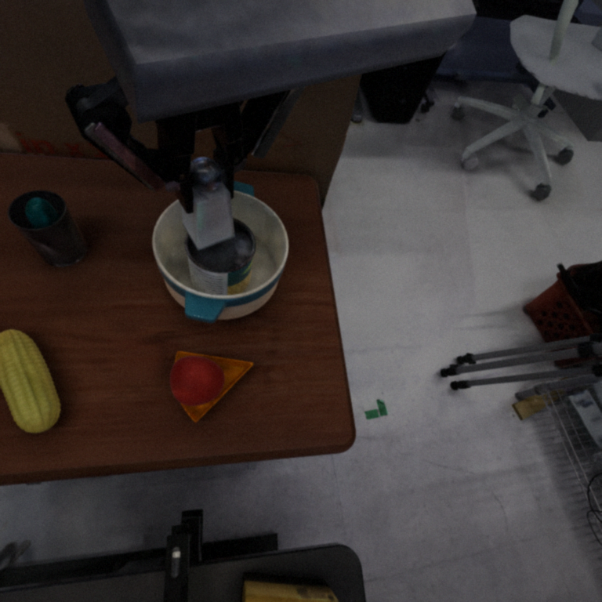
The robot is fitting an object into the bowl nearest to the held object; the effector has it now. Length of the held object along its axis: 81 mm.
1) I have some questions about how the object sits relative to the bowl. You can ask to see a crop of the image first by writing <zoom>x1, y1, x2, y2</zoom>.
<zoom>110, 110, 370, 370</zoom>
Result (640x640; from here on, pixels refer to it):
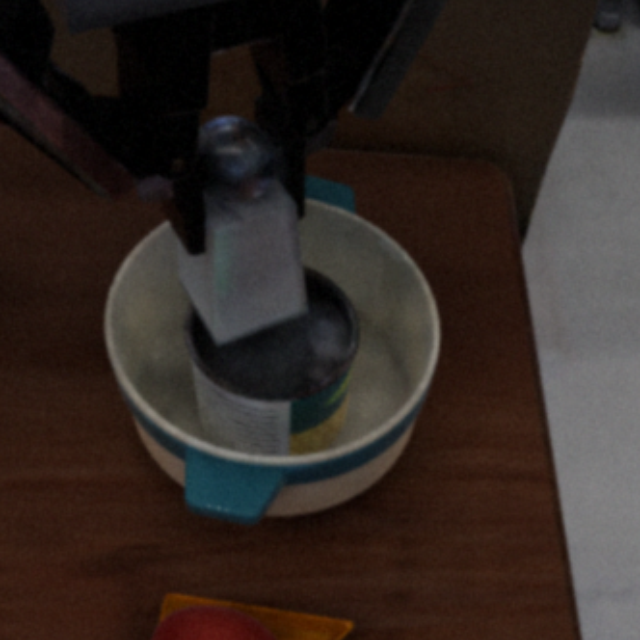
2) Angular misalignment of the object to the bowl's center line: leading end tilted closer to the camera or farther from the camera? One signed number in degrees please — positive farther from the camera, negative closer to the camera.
0
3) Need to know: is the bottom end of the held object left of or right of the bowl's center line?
Left
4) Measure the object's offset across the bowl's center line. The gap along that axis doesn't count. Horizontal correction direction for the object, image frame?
right
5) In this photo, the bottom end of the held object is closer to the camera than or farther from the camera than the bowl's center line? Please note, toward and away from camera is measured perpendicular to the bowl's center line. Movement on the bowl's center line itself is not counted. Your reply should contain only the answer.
Farther
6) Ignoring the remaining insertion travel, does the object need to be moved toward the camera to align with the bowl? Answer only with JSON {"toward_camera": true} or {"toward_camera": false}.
{"toward_camera": true}
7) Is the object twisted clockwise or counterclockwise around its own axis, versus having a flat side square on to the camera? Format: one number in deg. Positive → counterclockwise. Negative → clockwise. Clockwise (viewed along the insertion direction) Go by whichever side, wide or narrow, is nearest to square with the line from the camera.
22
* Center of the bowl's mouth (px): (278,317)
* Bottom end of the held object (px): (244,297)
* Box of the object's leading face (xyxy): [178, 250, 309, 348]
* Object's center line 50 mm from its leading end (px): (236,201)
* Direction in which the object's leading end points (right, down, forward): [-0.17, 0.45, 0.87]
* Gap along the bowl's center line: 7 mm
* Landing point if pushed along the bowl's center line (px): (244,309)
